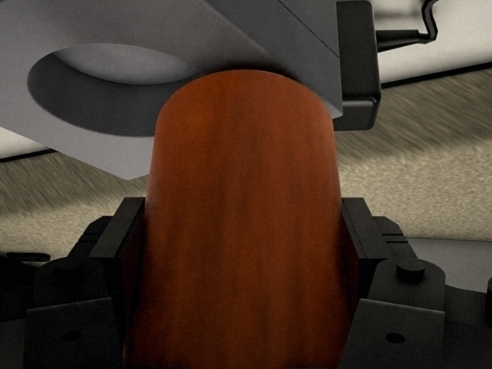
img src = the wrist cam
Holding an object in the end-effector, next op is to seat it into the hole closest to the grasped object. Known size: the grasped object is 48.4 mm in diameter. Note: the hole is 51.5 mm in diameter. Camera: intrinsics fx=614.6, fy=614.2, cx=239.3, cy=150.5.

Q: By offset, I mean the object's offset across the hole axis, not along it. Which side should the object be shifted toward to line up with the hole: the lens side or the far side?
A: the far side
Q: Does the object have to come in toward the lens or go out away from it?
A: out
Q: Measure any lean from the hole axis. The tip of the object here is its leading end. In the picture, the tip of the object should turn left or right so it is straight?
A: left
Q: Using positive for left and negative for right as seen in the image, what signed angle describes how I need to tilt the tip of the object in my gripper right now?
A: 2.1°
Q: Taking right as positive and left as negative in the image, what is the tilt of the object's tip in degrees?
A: 2.1°
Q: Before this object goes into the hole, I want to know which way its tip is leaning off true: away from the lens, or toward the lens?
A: Away from the lens
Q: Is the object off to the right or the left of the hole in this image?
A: The right
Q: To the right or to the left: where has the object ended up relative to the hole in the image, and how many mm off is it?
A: To the right, 34.0 mm
